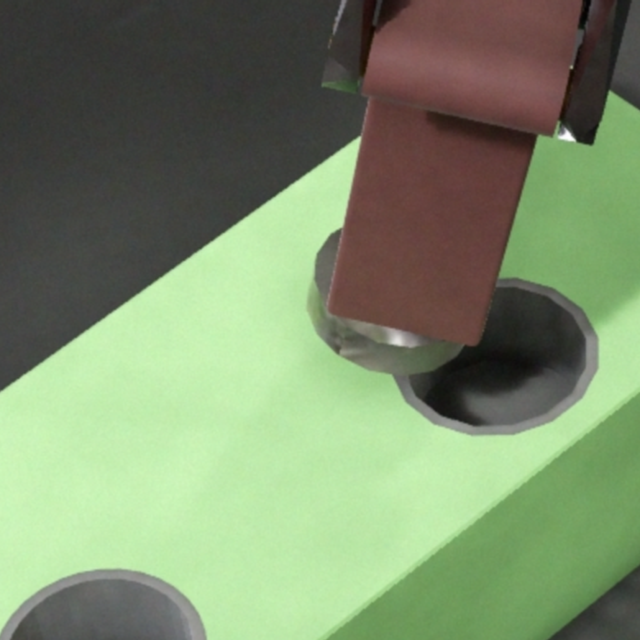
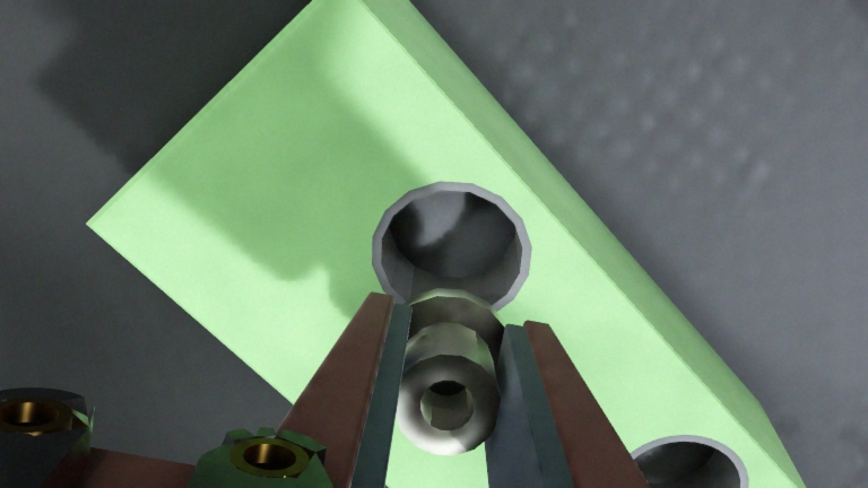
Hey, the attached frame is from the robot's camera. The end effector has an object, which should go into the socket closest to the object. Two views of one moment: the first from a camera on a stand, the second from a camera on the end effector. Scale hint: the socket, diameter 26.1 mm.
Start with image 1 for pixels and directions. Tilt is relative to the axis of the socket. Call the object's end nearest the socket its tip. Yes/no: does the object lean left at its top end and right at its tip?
no
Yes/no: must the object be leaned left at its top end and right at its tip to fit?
yes
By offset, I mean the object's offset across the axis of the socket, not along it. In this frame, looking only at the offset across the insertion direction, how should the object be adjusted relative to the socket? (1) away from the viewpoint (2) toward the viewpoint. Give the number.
2
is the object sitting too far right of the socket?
no
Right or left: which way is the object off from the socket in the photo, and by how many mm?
Left, 14 mm
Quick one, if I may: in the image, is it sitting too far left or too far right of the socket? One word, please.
left
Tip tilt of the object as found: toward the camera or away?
As found, the tip is tilted 2° away from the camera.
